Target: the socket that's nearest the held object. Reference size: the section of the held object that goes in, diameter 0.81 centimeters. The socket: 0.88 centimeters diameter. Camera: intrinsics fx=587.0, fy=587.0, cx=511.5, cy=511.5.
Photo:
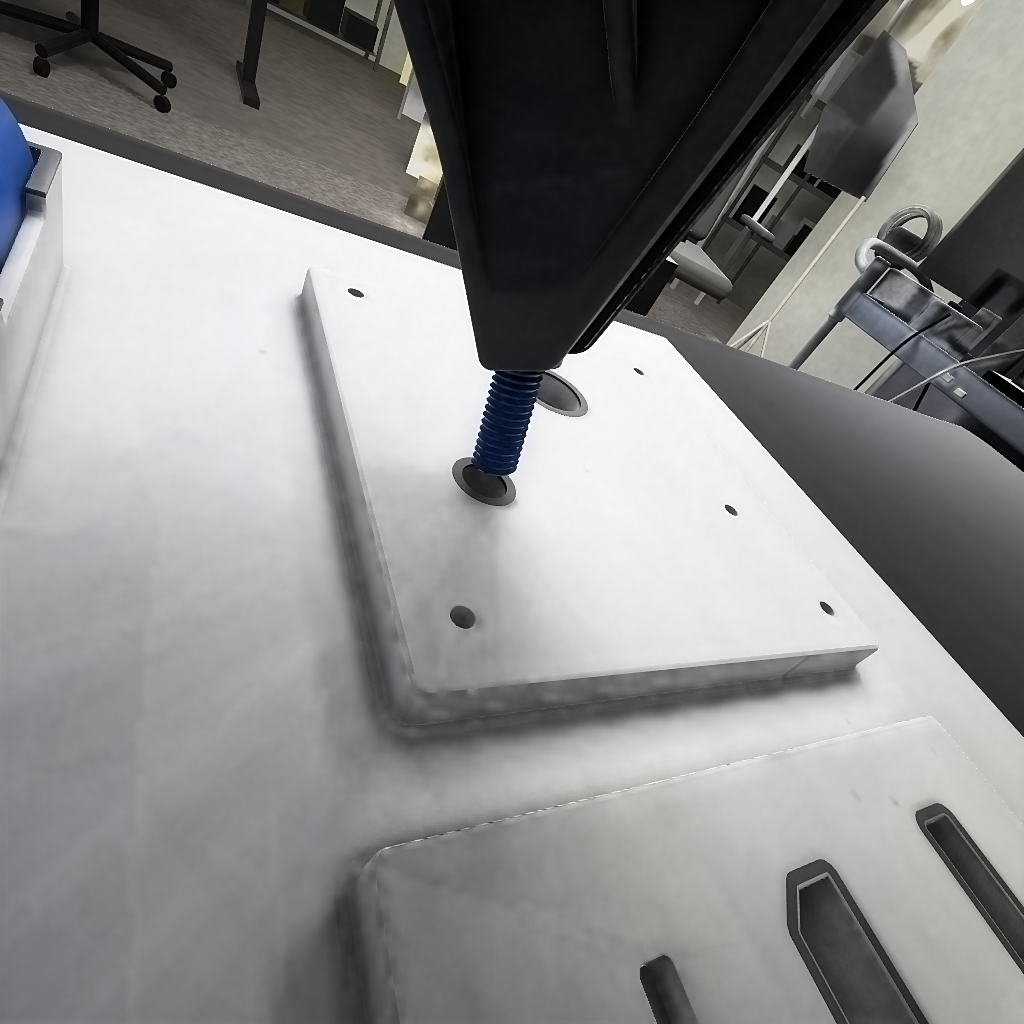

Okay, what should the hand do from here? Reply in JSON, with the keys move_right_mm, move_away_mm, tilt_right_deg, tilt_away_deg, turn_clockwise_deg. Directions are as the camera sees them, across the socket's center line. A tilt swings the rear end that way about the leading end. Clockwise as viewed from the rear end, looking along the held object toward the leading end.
{"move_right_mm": -0.1, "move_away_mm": -0.4, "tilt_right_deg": 13, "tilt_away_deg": -7, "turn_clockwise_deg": 0}
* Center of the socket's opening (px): (484, 480)
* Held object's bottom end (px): (493, 466)
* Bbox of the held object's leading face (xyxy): [471, 455, 515, 477]
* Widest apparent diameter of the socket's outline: 49 px
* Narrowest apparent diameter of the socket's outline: 28 px
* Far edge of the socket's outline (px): (491, 468)
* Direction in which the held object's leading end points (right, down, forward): [-0.25, 0.84, 0.48]
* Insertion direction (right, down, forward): [-0.43, 0.69, 0.58]
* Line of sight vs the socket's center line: 56°
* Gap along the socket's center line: 3.4 mm
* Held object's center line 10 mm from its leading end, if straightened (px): (518, 422)
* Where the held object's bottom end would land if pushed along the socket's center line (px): (485, 479)
